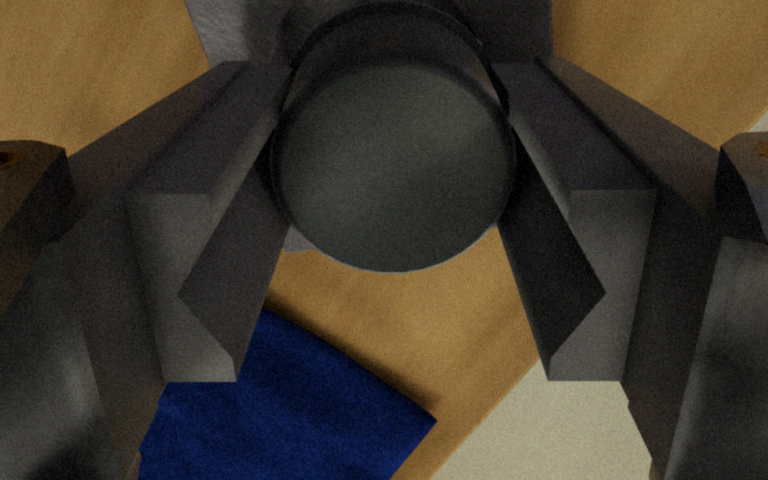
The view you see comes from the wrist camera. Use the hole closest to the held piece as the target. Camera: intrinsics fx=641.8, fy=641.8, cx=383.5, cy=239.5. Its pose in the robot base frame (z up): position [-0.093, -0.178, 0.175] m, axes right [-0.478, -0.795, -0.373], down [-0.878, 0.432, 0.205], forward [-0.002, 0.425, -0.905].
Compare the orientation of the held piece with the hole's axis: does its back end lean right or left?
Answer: right
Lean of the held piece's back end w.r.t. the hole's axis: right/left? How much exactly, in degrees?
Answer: 2° right
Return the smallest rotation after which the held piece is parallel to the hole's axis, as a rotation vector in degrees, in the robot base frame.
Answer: [-7, -6, -4]
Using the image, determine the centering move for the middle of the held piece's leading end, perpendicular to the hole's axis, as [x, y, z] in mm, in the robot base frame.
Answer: [2.6, 1.6, 1.8]
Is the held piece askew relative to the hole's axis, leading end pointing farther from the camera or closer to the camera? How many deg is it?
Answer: 10° farther
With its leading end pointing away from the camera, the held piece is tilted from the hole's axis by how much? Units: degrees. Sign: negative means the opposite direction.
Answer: +10
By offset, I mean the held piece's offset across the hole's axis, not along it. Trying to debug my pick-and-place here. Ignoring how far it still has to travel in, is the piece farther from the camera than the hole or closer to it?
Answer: Farther
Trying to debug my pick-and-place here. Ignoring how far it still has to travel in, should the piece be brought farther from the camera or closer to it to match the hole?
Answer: Closer
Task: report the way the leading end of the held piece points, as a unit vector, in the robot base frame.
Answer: [0.46, 0.14, -0.88]
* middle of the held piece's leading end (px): [391, 113]
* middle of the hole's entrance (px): [375, 79]
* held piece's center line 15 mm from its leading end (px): [392, 147]
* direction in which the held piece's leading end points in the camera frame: [0.00, -0.52, 0.85]
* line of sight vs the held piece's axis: 20°
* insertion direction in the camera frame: [0.04, -0.66, 0.75]
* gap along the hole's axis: 9.2 mm
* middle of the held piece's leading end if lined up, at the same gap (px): [372, 104]
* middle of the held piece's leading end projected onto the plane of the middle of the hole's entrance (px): [392, 87]
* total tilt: 10°
